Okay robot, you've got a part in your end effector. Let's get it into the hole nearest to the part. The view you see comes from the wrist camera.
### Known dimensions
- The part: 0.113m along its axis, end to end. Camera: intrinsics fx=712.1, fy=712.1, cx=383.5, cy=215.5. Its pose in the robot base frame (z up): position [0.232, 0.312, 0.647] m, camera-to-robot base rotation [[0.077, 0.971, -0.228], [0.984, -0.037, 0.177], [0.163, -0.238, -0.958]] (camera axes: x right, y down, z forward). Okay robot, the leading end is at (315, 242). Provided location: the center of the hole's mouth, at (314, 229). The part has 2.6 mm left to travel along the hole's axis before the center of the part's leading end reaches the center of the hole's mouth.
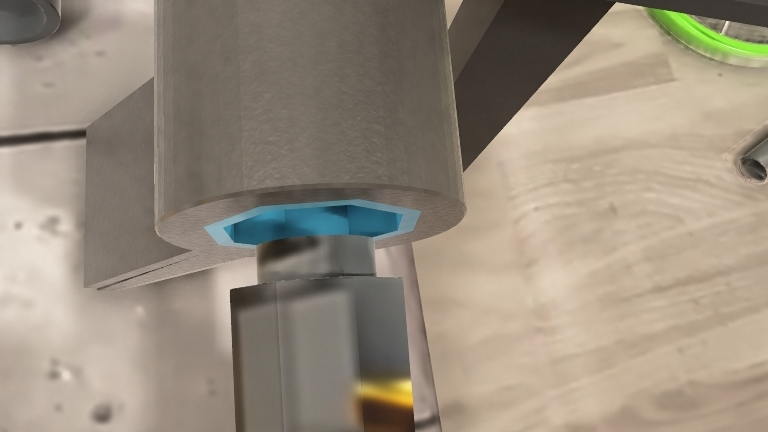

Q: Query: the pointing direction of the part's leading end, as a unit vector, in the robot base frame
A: [-1.00, -0.01, 0.08]

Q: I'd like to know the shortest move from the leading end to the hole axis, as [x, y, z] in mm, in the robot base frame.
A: [0.0, 0.1, 0.1]

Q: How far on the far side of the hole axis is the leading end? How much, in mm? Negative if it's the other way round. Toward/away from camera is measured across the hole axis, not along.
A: 0

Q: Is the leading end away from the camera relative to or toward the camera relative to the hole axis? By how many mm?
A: 0 mm

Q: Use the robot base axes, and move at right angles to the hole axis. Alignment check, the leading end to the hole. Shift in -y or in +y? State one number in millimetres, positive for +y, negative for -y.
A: 0

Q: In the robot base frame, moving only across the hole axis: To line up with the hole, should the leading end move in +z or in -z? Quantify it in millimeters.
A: 0 mm

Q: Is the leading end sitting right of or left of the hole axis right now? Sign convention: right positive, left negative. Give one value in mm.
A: 0

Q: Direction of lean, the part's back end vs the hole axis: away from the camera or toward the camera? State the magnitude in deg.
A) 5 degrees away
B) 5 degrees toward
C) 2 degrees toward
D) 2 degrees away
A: A

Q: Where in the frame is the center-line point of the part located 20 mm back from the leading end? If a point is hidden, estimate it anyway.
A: (321, 354)

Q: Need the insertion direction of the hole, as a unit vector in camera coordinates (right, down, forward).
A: [-0.08, -0.97, 0.23]

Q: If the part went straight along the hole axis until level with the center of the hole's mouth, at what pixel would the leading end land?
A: (314, 229)
